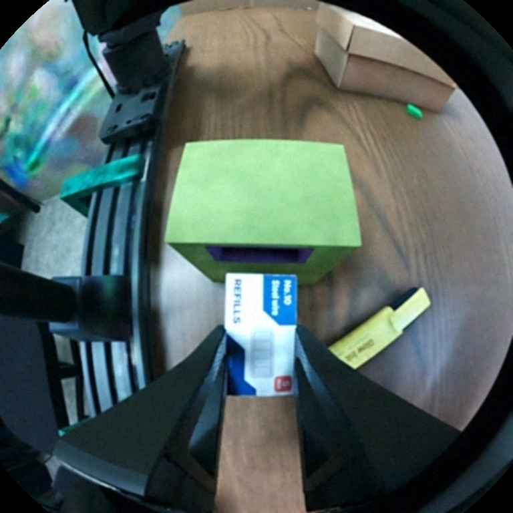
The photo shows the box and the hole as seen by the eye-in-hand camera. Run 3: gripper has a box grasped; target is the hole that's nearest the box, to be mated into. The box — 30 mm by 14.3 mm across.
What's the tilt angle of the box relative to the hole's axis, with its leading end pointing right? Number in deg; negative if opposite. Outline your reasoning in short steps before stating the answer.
Leading end at (260, 276)
50 mm back along its center line: (258, 384)
If it were straight, that would be at (257, 386)
The difference has a component of 1.5 px right
At about 2.25 px/mm, that's 1.5 / 2.25 = 0.7 mm
Its back end leans asin(0.7 / 50) = 1° that way, so its leading end points left
Answer: -1

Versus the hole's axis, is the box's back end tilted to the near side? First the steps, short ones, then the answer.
If it were straight, the box would be seen about 79° from end-on
It's seen about 82° from end-on
Its back end leans 82 - 79 = 3° to the far side, so its leading end points to the near side
Answer: no

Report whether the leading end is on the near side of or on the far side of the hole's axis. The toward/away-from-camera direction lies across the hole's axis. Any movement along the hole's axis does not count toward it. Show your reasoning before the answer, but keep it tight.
Leading end at (260, 276), hole at (259, 255)
Gap along the axis ≈ 6.2 mm
Pushed straight in, it lands at (260, 263)
Its miss has a component of 8.0 px to the far side
Scale that way ≈ 0.62 px/mm
Offset = 8.0 / 0.62 = 12.9 mm
Answer: far side

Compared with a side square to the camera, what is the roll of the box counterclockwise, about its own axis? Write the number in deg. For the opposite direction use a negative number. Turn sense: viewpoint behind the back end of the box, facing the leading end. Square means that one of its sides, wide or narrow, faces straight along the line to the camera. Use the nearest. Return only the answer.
-5

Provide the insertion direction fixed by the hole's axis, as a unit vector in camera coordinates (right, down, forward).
[0.03, -0.96, 0.28]

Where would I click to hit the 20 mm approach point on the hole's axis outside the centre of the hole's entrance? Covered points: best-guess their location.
(258, 305)

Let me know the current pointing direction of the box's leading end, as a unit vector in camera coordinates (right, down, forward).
[0.02, -0.97, 0.23]

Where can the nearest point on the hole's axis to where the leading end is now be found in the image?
(259, 270)
